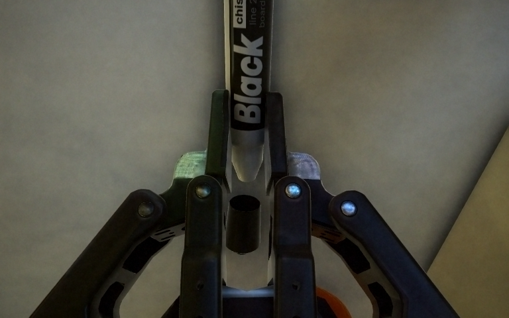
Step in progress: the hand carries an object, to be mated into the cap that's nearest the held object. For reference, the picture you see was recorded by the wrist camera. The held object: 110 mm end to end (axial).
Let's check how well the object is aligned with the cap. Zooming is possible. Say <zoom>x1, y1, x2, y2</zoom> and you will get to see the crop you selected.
<zoom>120, 90, 280, 250</zoom>
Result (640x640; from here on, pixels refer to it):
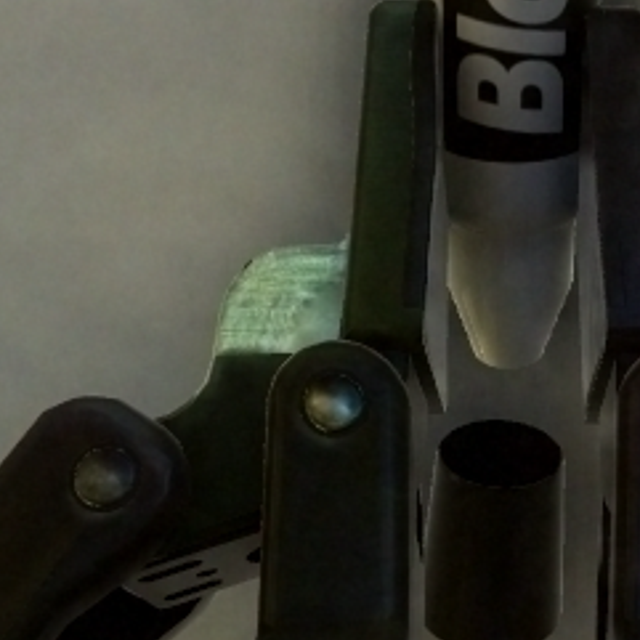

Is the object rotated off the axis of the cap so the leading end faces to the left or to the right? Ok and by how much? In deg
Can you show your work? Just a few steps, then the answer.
Leading end at [508, 350]
30 mm back along its center line: [511, 110]
If it were straight, that would be at [526, 105]
The difference has a component of 15.1 px to the left
At about 9.39 px/mm, that's 15.1 / 9.39 = 1.6 mm
Its tail end leans asin(1.6 / 30) = 3° that way, so its leading end points to the right
So: right, 3°

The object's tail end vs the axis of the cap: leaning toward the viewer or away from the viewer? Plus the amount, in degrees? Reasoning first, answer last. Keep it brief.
If it were straight, the object would be seen about 61° from end-on
It's seen about 58° from end-on
Its tail end leans 61 - 58 = 3° toward the viewer, so its leading end points away from the viewer
So: toward, 3°
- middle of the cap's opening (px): [500, 452]
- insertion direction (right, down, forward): [-0.07, 0.90, 0.44]
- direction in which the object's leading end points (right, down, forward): [-0.02, 0.87, 0.49]
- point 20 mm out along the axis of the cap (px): [511, 306]
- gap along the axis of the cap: 14.5 mm
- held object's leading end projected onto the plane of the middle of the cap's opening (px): [501, 454]
